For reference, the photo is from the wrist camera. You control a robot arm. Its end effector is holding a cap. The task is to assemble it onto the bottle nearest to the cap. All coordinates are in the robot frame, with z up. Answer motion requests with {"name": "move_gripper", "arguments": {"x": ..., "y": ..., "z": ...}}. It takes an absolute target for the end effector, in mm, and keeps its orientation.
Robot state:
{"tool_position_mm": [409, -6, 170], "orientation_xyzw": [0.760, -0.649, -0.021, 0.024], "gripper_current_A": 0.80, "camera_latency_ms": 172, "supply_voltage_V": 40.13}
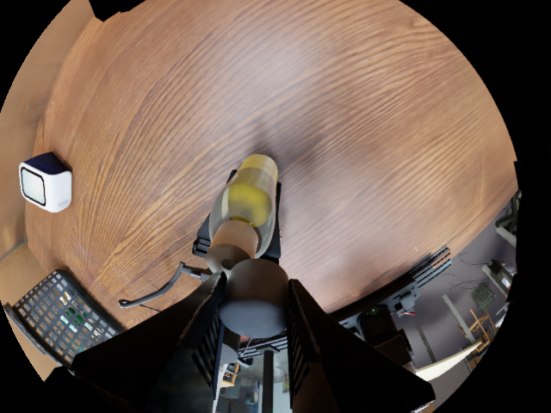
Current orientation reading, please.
[0.760, -0.649, -0.021, 0.024]
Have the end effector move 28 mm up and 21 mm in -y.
{"name": "move_gripper", "arguments": {"x": 409, "y": -27, "z": 198}}
